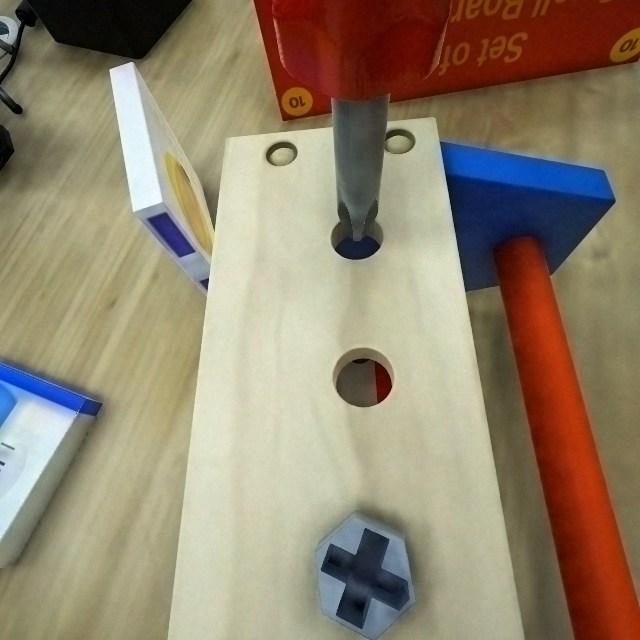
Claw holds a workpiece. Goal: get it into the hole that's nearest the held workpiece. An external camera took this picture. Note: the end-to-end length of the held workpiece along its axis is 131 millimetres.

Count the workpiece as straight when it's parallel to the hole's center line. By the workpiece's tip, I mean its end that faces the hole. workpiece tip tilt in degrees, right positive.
-2

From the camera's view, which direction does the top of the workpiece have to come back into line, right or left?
Left

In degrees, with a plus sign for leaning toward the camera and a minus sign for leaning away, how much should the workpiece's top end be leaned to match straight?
-2°

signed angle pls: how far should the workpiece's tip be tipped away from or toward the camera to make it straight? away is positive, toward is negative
-2°

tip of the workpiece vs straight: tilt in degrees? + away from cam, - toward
+2°
